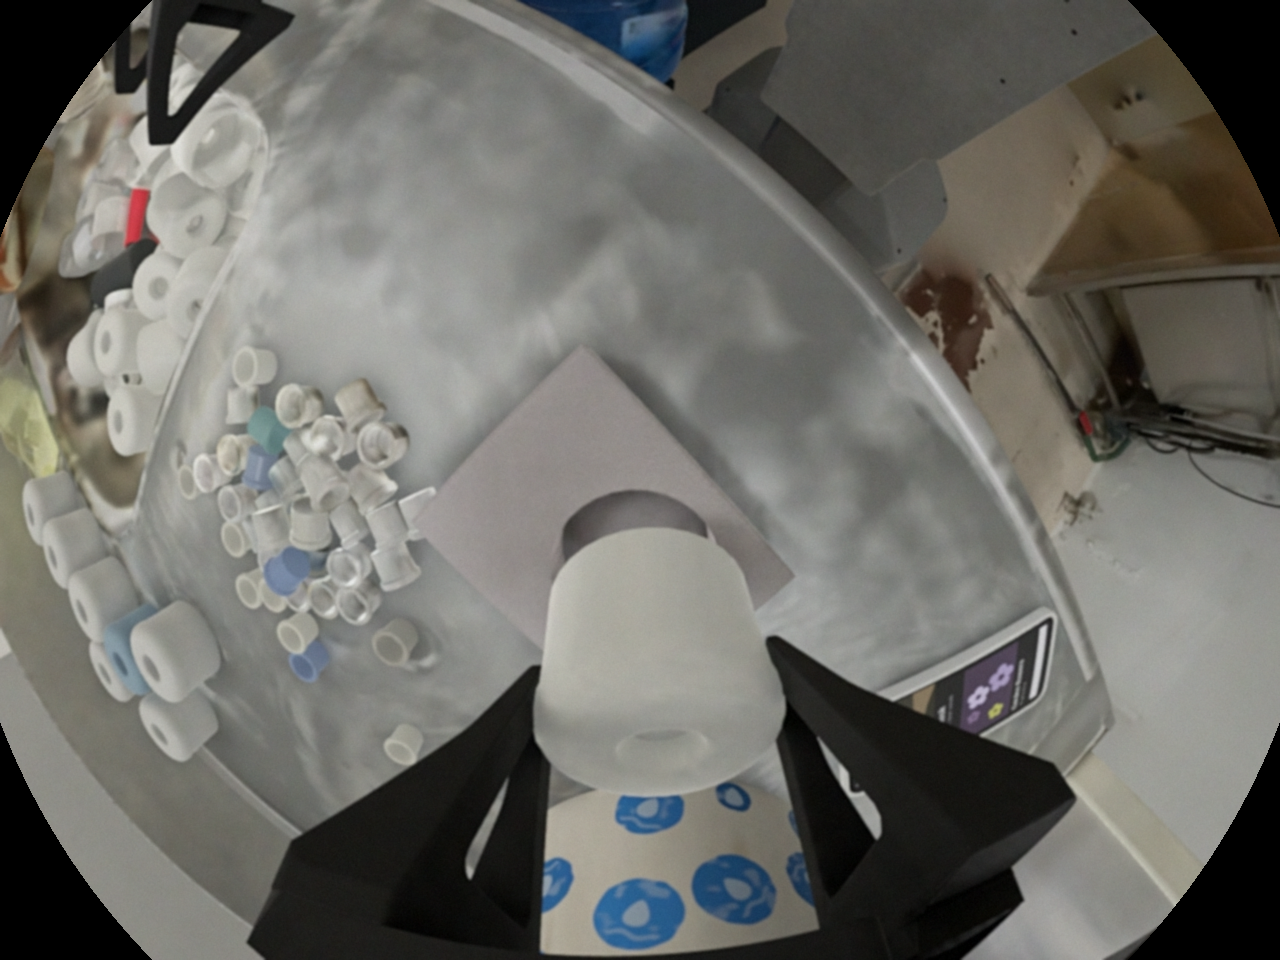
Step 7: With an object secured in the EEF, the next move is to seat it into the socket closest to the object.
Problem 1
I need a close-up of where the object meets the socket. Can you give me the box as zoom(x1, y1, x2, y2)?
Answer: zoom(360, 340, 830, 810)
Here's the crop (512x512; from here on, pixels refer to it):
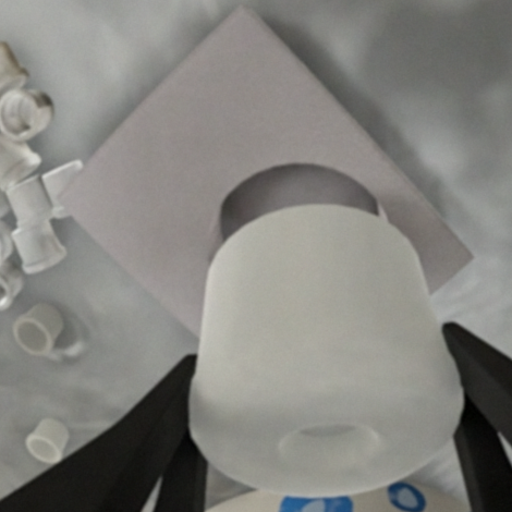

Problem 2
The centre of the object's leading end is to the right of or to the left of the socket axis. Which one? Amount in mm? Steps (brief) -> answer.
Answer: Leading end at [315, 294], socket at [299, 254]
Gap along the axis ≈ 28.7 mm
Pushed straight in, it lands at [312, 252]
Its miss has a component of 12.9 px to the right
Scale that way ≈ 3.16 px/mm
Offset = 12.9 / 3.16 = 4.1 mm
Answer: Right, 4.1 mm

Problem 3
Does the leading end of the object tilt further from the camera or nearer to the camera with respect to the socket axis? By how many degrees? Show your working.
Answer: If it were straight, the object would be seen about 28° from end-on
It's seen about 43° from end-on
Its tail end leans 43 - 28 = 15° further from the camera, so its leading end points nearer to the camera
Answer: Nearer, 15 degrees

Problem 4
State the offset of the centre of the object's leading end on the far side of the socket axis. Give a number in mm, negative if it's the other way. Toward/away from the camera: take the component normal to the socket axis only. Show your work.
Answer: Leading end at [315, 294], socket at [299, 254]
Gap along the axis ≈ 28.7 mm
Pushed straight in, it lands at [312, 252]
Its miss has a component of 0.7 px nearer to the camera
Scale that way ≈ 2.89 px/mm
Offset = 0.7 / 2.89 = 0.2 mm
Answer: -0.2

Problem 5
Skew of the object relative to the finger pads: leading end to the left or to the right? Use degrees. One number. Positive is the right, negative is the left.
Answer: 0

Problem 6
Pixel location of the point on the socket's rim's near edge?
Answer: [296, 162]

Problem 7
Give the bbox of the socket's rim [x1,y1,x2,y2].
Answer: [207, 162, 392, 333]

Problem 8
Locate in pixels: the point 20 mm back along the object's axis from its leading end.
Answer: [320, 350]

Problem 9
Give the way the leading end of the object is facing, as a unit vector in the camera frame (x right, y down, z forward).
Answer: [-0.04, -0.45, 0.89]

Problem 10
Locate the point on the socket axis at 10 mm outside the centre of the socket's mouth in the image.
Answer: [300, 267]

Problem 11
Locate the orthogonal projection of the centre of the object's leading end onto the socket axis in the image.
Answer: [300, 295]

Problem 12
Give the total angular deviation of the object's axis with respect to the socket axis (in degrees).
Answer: 15 degrees
